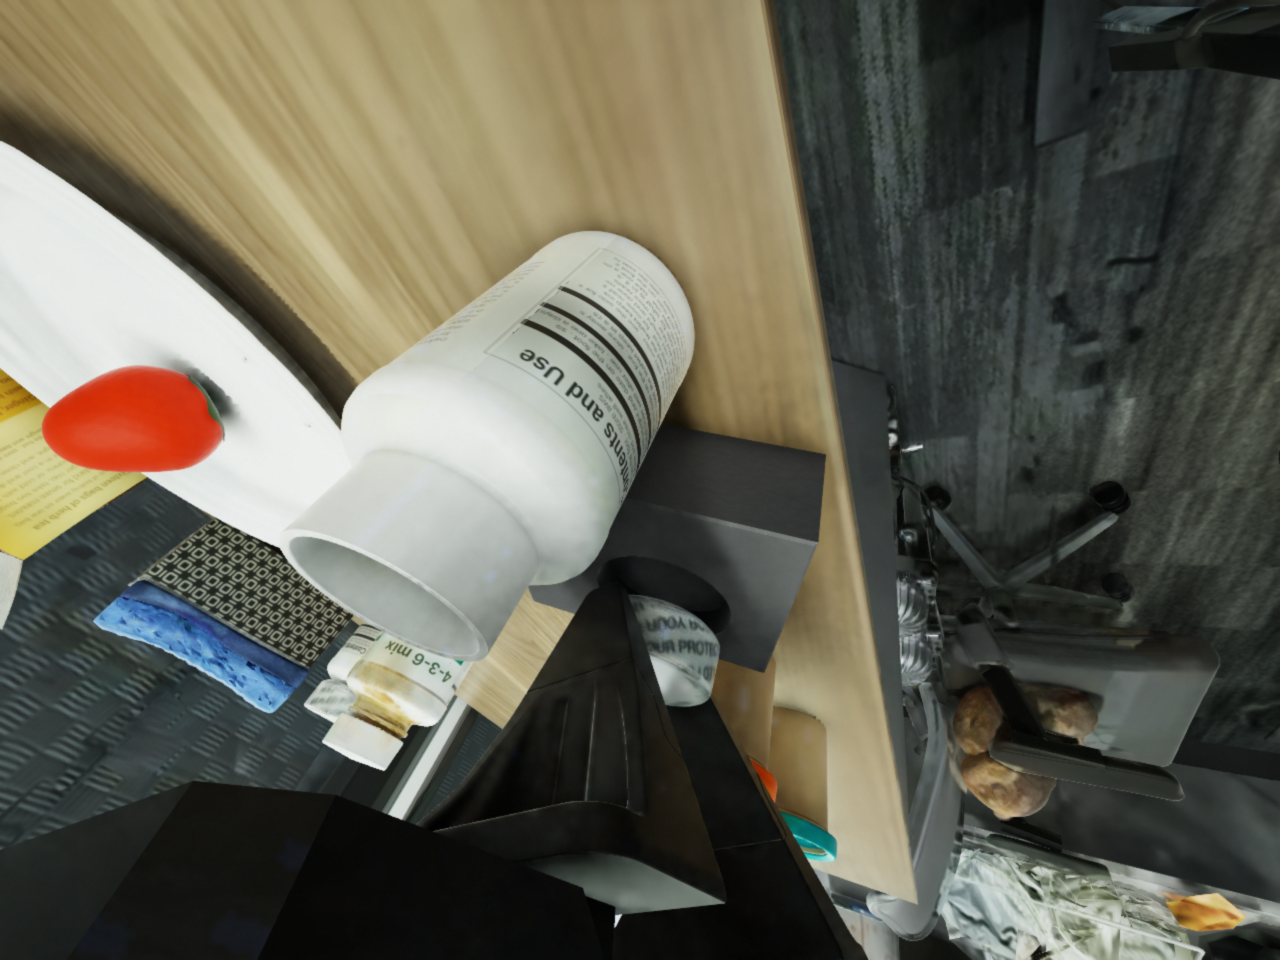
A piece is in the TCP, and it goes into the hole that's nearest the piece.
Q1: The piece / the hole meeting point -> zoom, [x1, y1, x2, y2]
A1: [550, 490, 810, 750]
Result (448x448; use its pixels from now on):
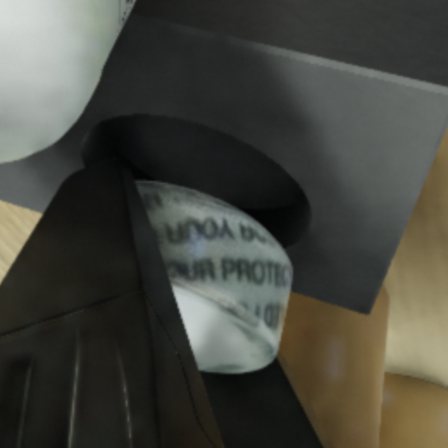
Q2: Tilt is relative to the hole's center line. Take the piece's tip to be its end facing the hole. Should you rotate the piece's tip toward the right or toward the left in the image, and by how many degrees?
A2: Toward the right, 2°
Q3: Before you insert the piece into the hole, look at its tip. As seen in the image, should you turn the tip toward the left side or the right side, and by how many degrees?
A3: The right side, 2 degrees
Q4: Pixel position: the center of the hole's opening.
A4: (191, 189)
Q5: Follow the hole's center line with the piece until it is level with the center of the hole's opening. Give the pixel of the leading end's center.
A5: (196, 197)
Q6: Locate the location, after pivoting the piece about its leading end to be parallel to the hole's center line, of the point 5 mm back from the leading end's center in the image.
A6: (174, 260)
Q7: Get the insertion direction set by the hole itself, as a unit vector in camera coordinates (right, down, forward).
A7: [0.33, -0.69, 0.65]
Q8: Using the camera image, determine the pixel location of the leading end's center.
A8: (183, 234)
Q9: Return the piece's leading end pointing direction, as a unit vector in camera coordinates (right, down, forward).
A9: [0.29, -0.70, 0.65]
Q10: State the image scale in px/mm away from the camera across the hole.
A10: 2.6
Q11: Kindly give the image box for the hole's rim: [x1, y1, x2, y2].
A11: [81, 114, 310, 252]
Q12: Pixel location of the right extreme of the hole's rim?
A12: (307, 232)
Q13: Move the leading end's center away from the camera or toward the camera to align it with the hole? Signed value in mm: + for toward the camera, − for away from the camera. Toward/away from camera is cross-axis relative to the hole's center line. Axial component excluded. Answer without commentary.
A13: 2.5
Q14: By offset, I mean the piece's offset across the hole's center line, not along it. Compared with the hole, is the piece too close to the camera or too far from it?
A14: Too far
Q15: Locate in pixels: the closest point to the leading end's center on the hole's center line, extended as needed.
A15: (179, 226)
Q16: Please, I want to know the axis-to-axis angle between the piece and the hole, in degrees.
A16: 2 degrees
